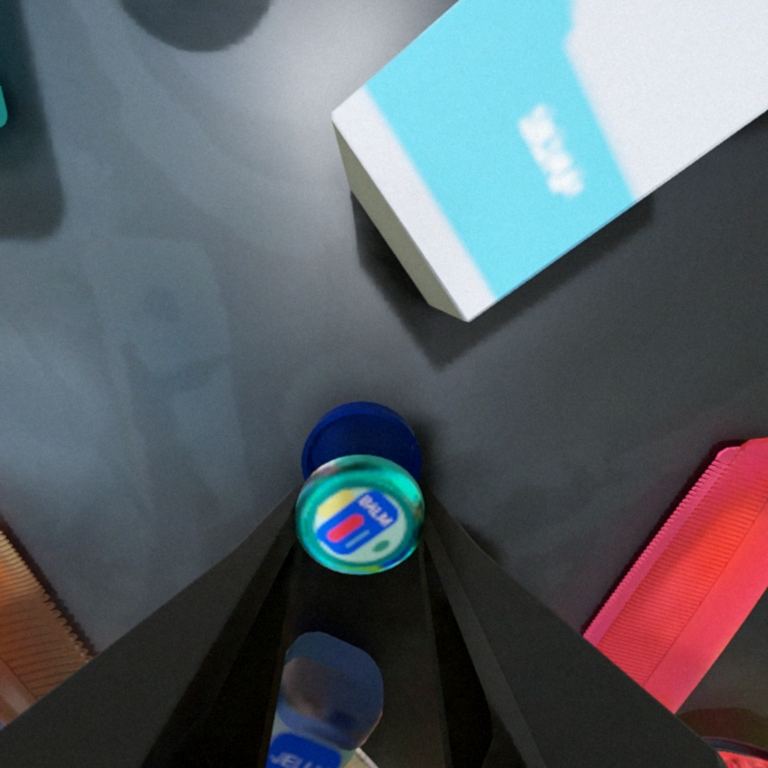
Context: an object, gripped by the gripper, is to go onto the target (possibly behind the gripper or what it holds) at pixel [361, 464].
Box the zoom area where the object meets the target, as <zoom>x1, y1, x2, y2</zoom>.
<zoom>200, 390, 480, 670</zoom>
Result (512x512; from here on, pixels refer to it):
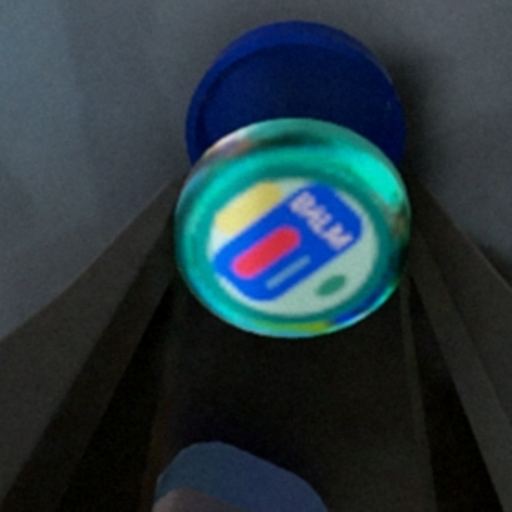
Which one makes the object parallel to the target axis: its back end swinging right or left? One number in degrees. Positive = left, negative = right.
1
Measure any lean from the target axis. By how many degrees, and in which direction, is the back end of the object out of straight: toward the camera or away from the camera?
2°, away from the camera
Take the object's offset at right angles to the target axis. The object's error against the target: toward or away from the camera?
Away
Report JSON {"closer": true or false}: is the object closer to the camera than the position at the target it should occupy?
{"closer": false}
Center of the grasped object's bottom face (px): [294, 219]
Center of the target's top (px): [295, 137]
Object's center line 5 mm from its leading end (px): [293, 241]
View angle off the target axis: 30 deg
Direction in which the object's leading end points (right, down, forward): [-0.04, -0.33, 0.94]
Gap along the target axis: 3.6 mm
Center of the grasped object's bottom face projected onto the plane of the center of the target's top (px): [295, 206]
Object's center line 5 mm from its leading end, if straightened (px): [293, 240]
